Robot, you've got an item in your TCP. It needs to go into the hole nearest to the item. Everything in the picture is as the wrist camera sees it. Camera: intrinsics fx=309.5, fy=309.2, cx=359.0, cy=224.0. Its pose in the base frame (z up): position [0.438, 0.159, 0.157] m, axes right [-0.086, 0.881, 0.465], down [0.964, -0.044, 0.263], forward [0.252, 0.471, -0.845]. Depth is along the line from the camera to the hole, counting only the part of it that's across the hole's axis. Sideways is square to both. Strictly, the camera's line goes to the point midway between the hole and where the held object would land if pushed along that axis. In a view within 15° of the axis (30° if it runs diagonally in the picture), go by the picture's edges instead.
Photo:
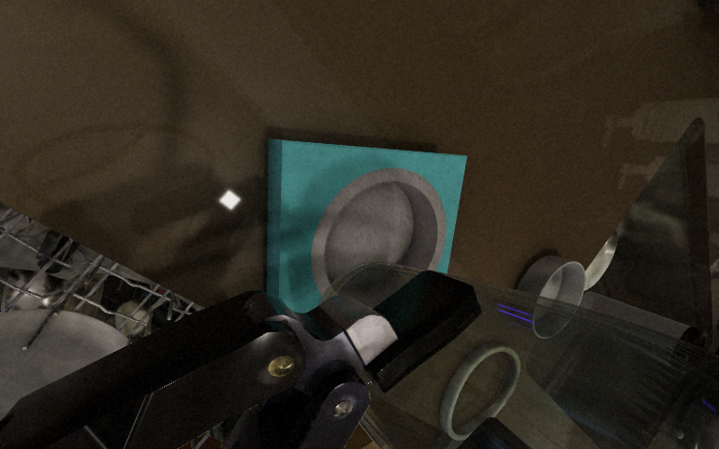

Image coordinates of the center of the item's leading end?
[369, 323]

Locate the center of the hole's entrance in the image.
[386, 247]

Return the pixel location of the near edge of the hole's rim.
[343, 206]

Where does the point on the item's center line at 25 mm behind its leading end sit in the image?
[401, 343]

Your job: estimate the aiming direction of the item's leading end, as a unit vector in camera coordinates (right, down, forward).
[-0.52, -0.06, 0.85]

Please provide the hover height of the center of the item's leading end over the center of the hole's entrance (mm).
14.8

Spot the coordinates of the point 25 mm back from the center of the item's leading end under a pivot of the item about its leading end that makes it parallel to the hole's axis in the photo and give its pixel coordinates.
[398, 354]

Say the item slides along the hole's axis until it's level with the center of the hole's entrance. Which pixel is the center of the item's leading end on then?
[356, 309]

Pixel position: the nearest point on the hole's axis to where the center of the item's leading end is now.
[402, 257]

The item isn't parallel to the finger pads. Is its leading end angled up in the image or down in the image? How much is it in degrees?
1° up

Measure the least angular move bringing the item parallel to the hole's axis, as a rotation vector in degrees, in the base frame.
[3, 12, 0]

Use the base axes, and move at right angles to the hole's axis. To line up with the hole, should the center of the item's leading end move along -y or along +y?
+y

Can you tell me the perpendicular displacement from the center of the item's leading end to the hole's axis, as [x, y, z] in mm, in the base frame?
[-34.2, 14.8, 0.0]

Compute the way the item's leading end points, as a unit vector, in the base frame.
[0.20, -0.05, -0.98]

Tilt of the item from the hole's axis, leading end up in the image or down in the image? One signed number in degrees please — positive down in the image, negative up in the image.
11

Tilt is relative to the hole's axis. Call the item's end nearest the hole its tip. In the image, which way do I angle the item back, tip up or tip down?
Tip up
